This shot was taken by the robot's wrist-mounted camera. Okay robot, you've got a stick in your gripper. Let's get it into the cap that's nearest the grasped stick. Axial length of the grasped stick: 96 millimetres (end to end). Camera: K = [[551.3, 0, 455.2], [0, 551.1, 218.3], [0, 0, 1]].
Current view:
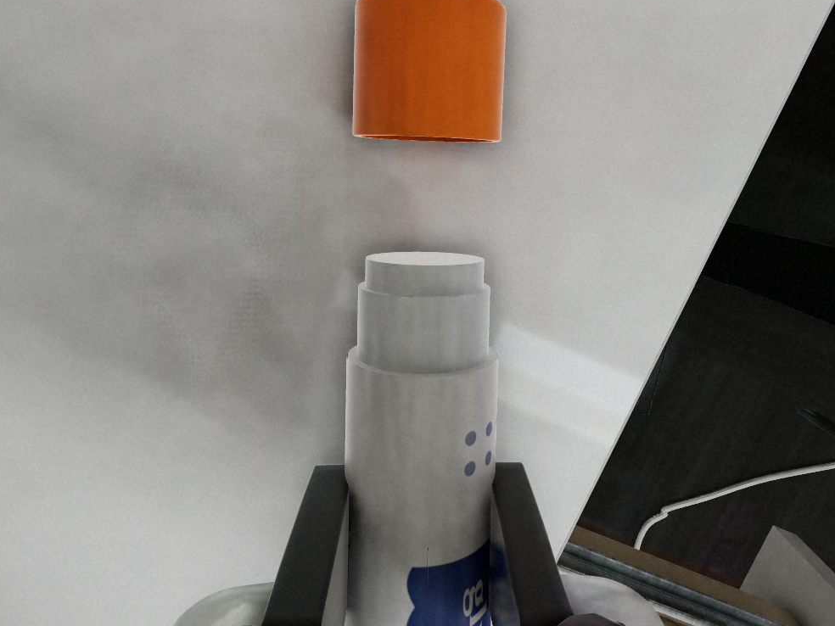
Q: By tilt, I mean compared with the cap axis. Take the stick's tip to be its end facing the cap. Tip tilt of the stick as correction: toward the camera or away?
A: As correction, the tip should be tilted 4° toward the camera.
